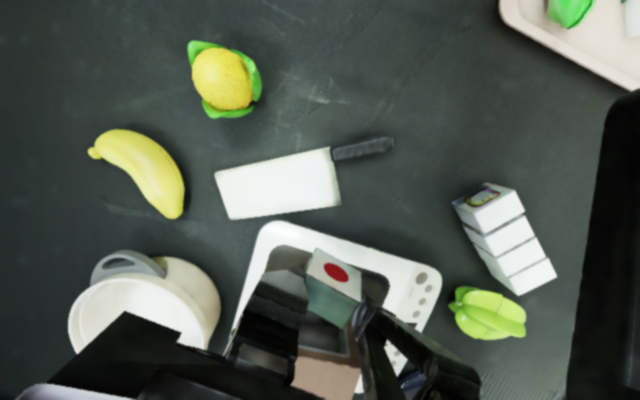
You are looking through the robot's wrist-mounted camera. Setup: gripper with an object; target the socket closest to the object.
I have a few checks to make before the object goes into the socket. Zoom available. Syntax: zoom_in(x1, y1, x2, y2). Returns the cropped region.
zoom_in(220, 210, 410, 400)
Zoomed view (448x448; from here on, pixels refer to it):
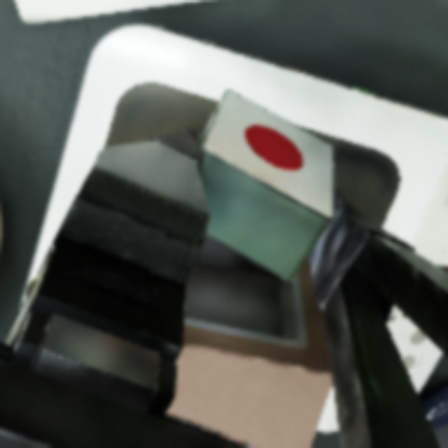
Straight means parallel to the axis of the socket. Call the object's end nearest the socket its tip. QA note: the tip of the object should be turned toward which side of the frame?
Right
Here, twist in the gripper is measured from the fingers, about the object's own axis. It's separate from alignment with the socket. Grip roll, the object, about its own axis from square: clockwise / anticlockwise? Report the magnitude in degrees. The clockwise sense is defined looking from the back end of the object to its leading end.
9° clockwise
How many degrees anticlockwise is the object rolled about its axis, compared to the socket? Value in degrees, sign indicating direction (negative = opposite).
-9
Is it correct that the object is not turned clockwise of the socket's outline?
No
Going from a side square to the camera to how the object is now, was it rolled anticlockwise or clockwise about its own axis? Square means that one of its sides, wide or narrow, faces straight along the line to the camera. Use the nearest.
Anticlockwise
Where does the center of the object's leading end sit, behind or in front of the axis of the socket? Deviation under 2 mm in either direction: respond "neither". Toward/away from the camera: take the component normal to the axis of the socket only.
In front
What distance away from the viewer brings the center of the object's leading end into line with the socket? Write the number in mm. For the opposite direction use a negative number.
9
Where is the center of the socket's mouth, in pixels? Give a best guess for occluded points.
[234, 277]
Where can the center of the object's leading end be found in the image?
[239, 205]
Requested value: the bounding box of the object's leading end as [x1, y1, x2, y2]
[163, 142, 300, 286]
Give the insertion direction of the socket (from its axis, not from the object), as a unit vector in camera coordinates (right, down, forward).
[-0.24, 0.94, 0.23]
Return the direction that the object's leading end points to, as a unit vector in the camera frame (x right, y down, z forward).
[-0.44, 0.86, 0.26]
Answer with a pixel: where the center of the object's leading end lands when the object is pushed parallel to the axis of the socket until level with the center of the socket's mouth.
[214, 293]
